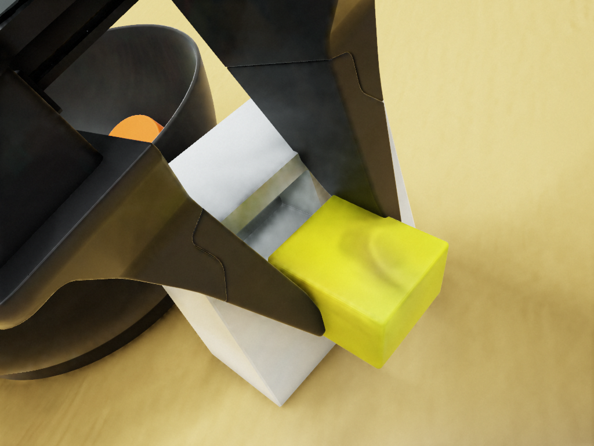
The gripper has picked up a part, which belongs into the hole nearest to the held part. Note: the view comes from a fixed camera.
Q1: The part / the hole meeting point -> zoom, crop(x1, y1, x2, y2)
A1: crop(180, 80, 490, 390)
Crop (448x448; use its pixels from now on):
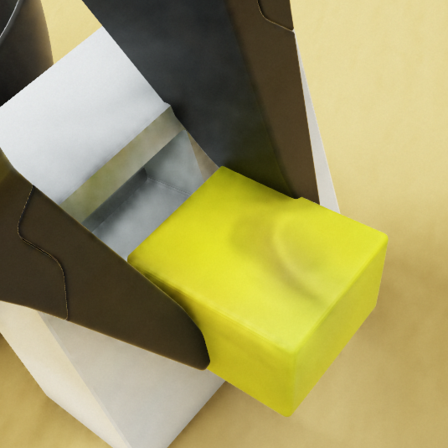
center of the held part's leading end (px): (179, 241)
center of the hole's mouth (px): (147, 217)
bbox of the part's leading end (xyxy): [118, 158, 229, 324]
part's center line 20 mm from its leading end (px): (274, 292)
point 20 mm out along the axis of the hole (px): (230, 256)
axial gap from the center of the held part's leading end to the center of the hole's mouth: 5.7 mm
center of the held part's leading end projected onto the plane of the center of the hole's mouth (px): (157, 230)
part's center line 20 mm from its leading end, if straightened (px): (267, 282)
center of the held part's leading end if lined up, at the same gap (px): (169, 227)

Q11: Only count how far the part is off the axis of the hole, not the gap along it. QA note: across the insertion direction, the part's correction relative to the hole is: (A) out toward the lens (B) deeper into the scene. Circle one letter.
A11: A

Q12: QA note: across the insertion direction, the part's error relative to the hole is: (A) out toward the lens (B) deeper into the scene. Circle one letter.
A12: B

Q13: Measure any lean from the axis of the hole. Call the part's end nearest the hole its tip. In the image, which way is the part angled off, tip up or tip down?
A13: Tip up

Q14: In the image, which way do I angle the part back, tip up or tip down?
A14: Tip down

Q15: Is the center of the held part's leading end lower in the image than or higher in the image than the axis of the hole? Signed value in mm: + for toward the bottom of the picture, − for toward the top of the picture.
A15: 1.4

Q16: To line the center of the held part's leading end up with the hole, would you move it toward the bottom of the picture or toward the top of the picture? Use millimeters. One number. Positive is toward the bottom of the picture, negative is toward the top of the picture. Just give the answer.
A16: -1.4

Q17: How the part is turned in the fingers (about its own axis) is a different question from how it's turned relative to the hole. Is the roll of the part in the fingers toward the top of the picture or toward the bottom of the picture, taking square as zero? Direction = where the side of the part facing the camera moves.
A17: up

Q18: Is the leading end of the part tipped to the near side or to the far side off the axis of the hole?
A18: near side

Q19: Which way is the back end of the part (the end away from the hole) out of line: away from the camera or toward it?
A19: Away from the camera

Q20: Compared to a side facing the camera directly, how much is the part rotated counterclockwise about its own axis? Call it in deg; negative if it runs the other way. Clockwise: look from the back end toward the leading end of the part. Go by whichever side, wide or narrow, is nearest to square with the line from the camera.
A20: -34

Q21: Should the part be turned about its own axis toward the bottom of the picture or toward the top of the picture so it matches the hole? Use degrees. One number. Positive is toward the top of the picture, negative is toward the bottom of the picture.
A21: -6
